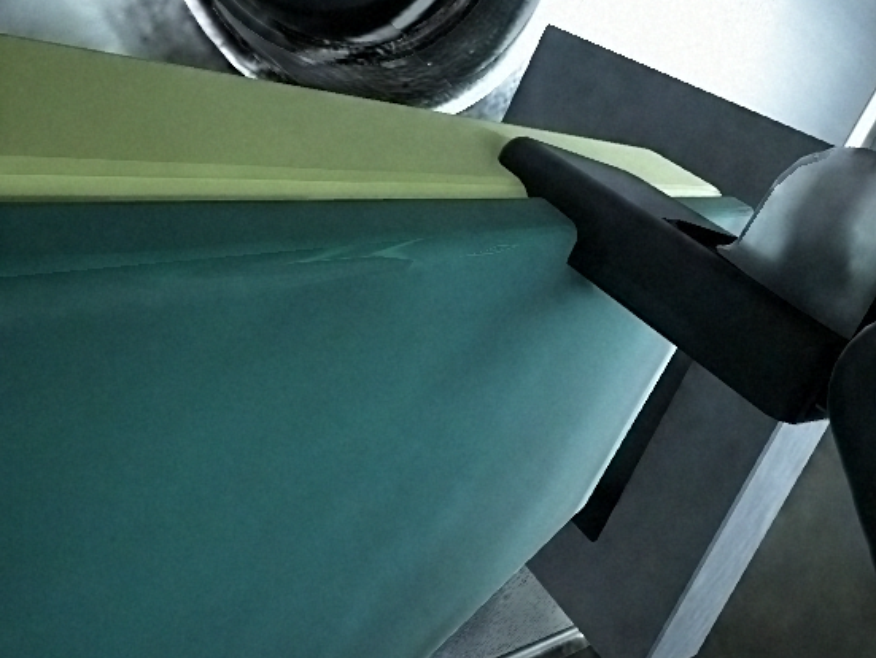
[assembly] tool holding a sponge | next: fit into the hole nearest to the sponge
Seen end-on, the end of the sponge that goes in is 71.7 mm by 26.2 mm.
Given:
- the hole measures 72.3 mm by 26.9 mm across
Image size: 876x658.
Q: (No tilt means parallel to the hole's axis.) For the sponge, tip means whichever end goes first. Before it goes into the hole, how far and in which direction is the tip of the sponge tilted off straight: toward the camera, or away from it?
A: 15° away from the camera
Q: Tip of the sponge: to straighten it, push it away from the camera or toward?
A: Toward
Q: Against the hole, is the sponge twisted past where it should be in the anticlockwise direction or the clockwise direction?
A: clockwise
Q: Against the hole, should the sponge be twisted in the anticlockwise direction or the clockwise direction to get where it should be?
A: anticlockwise
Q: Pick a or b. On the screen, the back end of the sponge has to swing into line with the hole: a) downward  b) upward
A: b
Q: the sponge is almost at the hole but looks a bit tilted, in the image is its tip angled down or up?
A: its tip is angled up.
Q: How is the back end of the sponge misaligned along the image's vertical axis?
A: Tilted down
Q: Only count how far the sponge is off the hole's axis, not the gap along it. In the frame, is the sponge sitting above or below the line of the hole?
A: Above
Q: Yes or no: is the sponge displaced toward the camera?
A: Yes
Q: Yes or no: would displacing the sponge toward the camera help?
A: No
